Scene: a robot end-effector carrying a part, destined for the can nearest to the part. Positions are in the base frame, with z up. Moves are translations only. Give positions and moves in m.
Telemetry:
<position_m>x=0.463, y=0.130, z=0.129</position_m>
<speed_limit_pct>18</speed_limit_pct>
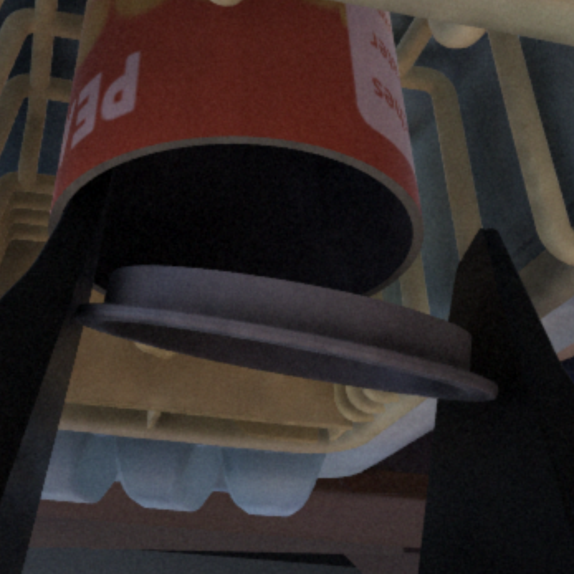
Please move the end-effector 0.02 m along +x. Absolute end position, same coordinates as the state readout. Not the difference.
x=0.483, y=0.130, z=0.129
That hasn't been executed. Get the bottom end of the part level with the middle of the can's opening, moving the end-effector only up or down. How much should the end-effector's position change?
x=0.000, y=0.000, z=-0.011
